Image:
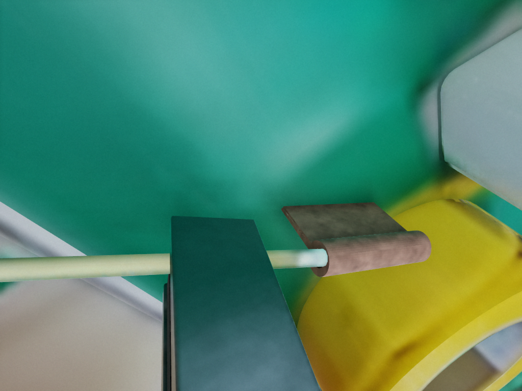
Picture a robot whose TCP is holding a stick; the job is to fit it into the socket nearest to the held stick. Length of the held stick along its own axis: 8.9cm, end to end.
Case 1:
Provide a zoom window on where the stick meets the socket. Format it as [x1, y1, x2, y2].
[260, 180, 380, 300]
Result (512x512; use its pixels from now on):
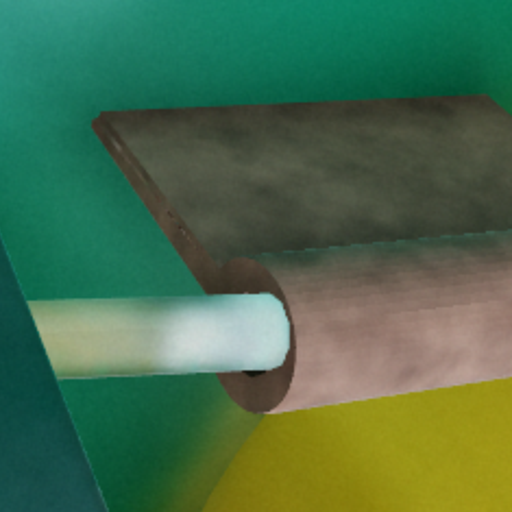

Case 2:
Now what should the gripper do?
Swing the stick's back end 4° down in the image and 5° toward the camera, pivoting on its leading end. Move the stick 5 mm away from the camera. Then slide it straight in.
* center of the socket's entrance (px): (248, 335)
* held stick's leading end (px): (270, 331)
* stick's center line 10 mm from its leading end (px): (144, 336)
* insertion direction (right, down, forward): [0.90, -0.03, 0.44]
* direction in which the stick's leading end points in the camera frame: [0.94, 0.03, 0.34]
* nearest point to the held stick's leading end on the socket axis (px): (231, 337)
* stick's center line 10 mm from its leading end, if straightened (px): (151, 346)
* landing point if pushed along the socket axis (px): (288, 329)
